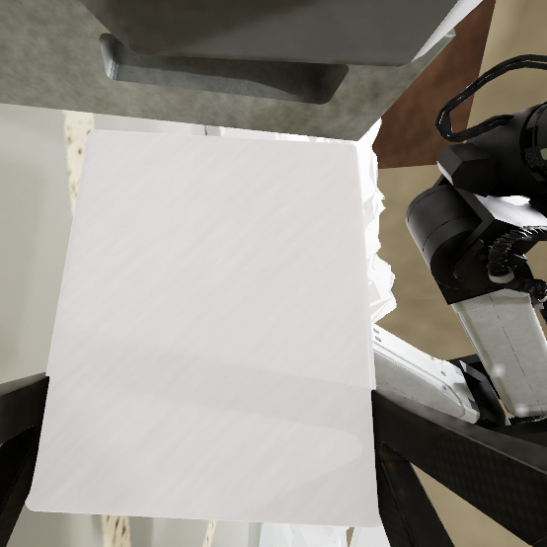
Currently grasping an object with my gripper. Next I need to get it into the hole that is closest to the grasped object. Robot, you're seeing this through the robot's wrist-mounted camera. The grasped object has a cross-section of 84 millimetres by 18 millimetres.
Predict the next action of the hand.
Swing the object's tail end 4 degrees closer to the camera, pivoting on its leading end. Roll it 6 degrees clockwise, as seen from its tail end. Move the object 2.2 mm farther from the camera. Then slide it straight in.
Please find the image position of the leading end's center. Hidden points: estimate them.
(222, 147)
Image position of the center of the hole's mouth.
(225, 72)
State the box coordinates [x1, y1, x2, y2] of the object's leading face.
[87, 126, 359, 165]
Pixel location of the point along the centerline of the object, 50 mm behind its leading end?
(214, 303)
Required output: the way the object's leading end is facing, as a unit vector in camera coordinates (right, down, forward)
[0.05, -0.96, 0.29]
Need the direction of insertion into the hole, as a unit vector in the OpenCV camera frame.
[0.03, -0.93, 0.36]
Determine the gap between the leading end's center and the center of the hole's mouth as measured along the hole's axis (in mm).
33.2 mm
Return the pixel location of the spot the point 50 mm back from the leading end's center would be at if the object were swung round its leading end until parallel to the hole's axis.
(218, 302)
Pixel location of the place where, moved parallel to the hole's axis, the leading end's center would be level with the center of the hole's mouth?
(224, 68)
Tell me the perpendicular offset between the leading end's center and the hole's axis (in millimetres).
2.2 mm
